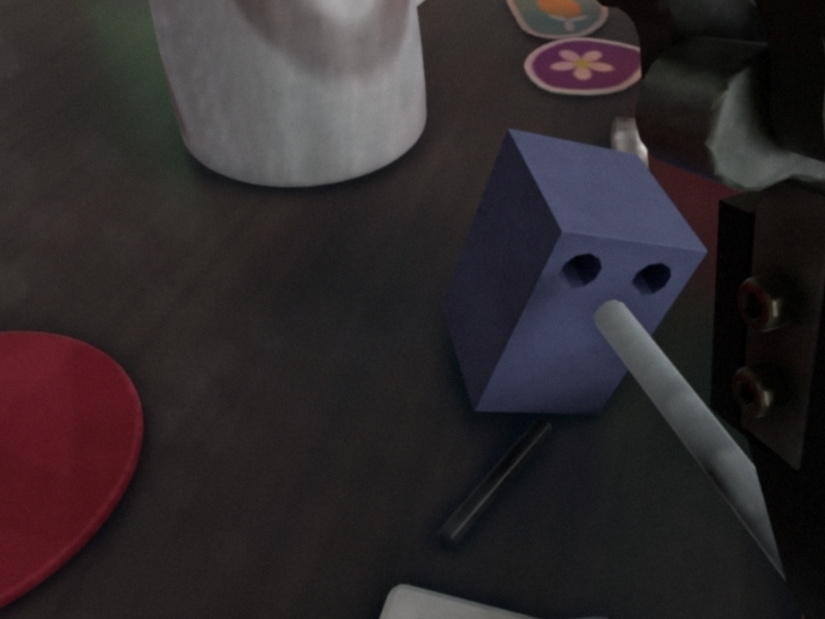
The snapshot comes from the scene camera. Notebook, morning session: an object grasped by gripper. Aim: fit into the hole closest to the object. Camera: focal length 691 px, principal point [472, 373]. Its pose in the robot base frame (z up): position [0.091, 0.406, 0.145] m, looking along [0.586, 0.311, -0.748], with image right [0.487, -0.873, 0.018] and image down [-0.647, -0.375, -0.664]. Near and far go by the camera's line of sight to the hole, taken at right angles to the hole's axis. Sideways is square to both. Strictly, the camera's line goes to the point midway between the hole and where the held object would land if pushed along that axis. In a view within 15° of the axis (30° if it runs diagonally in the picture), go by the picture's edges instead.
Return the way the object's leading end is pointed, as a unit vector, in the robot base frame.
[0.63, 0.77, -0.01]
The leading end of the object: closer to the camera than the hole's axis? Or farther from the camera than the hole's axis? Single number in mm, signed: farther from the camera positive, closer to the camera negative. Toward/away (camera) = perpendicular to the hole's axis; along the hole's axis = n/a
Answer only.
-1
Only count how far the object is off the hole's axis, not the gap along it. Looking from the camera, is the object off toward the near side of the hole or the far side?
Near side
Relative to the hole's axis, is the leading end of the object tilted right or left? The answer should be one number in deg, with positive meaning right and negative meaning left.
-8
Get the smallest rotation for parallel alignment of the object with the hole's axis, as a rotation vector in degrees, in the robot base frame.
[1, -1, -8]
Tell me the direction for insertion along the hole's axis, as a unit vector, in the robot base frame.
[0.74, 0.68, 0.00]
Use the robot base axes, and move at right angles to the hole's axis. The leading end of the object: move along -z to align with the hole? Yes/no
Yes
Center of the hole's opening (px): [580, 271]
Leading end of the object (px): [607, 311]
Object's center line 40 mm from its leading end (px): [731, 472]
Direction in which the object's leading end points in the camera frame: [-0.37, -0.69, 0.62]
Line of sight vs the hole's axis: 46 degrees
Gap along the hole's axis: 14 mm
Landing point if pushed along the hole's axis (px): [582, 264]
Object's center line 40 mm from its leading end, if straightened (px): [698, 483]
